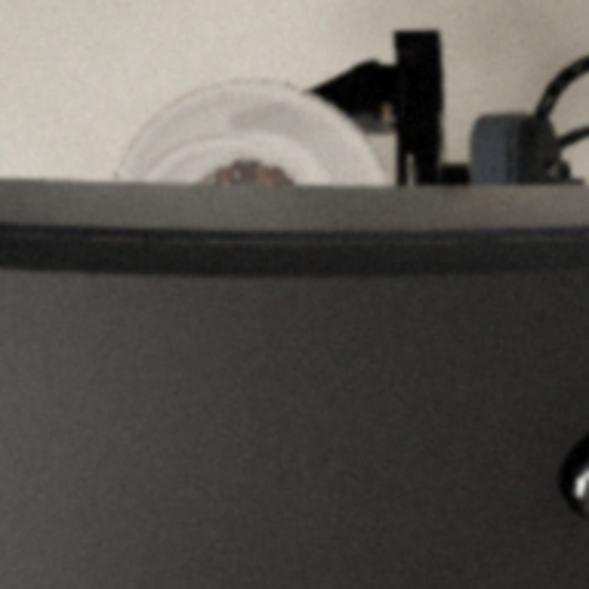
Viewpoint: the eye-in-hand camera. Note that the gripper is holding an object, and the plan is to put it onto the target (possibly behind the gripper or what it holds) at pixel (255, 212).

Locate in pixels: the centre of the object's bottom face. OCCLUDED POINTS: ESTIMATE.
(222, 230)
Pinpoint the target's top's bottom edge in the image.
(255, 294)
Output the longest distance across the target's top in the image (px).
165 px
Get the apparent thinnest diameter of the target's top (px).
160 px
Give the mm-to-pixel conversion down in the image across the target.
4.0
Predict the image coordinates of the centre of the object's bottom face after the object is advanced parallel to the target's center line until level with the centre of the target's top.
(222, 230)
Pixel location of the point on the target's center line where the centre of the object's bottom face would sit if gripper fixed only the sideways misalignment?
(255, 211)
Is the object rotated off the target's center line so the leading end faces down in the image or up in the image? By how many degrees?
Can't tell exactly from this view: somewhere between 63° up and 4° down. A closer look or another angle would help.
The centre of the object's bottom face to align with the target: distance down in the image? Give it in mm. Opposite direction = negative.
-5
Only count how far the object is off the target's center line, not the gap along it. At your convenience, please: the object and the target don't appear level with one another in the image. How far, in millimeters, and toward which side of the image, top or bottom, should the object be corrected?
Toward the top, 5 mm
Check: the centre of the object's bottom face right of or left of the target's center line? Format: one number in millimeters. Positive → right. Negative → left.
-8
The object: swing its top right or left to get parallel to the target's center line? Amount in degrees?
Unclear from this view: probably between 35° left and 32° right. A closer look or another angle would help.
